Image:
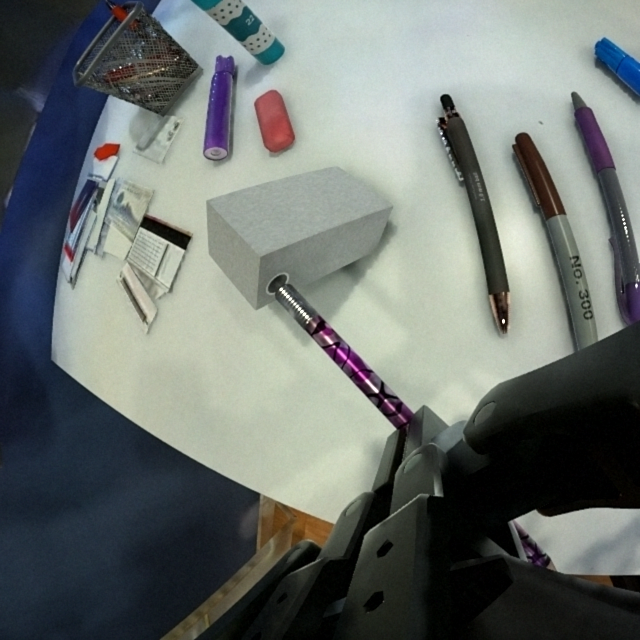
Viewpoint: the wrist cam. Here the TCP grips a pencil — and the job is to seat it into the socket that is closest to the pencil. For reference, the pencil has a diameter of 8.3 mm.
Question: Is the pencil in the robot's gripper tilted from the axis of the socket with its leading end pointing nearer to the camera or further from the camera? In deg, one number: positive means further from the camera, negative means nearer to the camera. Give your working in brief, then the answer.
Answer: If it were straight, the pencil would be seen about 61° from end-on
It's seen about 61° from end-on
Its tail end leans 61 - 61 = 0°
Final answer: 0
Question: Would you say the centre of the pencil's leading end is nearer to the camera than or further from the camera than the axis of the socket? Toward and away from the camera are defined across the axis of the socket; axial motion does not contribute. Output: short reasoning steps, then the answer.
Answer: Leading end at [282, 290], socket at [277, 283]
Gap along the axis ≈ 5.9 mm
Pushed straight in, it lands at [273, 281]
Its miss has a component of 4.7 px nearer to the camera
Scale that way ≈ 1.27 px/mm
Offset = 4.7 / 1.27 = 3.7 mm
Final answer: nearer
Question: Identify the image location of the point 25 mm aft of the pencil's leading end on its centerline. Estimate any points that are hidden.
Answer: [324, 335]
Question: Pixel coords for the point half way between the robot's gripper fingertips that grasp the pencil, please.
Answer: [426, 439]
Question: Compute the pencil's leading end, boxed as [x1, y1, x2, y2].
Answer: [273, 282, 290, 298]
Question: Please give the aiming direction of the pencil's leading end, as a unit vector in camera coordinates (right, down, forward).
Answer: [-0.64, -0.68, 0.35]
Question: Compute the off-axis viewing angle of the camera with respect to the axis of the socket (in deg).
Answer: 60
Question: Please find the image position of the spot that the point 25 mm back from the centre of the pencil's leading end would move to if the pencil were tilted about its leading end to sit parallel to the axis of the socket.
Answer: [324, 335]
